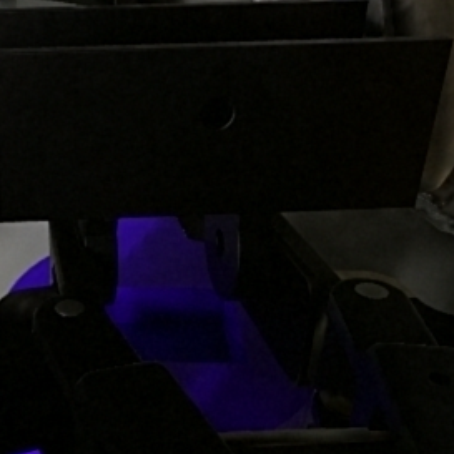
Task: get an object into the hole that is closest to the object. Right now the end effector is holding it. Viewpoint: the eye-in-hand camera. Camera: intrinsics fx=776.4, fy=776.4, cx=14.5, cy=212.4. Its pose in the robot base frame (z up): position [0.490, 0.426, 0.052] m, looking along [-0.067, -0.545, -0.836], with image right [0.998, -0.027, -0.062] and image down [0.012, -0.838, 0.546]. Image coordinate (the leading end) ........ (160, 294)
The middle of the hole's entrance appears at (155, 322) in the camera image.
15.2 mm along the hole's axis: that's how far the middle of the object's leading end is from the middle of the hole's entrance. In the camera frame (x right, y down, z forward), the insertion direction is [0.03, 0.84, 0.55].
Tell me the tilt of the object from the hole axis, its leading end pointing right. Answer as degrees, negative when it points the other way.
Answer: 1

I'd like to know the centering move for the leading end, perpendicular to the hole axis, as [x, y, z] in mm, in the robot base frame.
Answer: [0.8, 0.0, -8.4]

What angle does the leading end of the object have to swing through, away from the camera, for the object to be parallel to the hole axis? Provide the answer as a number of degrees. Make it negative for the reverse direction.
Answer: 6

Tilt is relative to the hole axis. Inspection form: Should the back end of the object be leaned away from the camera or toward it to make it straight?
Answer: The back end should be leaned 6° toward the camera.

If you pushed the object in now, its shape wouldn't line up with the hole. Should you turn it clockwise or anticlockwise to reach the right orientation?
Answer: Turn it clockwise.

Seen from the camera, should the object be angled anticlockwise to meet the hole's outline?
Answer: No

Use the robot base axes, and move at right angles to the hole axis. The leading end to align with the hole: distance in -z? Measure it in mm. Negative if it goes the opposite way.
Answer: 8.4

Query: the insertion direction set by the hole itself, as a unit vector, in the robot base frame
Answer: [0.00, -1.00, 0.00]

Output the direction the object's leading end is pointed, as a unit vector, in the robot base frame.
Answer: [0.00, -0.99, 0.11]

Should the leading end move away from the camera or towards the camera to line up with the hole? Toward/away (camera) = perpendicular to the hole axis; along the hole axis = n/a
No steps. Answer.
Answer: Away
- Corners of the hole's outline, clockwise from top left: (74, 286), (228, 289), (248, 363), (75, 359)
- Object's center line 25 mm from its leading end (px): (169, 188)
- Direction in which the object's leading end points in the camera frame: [0.02, 0.89, 0.45]
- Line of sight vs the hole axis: 49°
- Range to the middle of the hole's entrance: 18.6 cm
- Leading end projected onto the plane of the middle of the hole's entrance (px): (155, 347)
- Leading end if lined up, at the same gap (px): (160, 270)
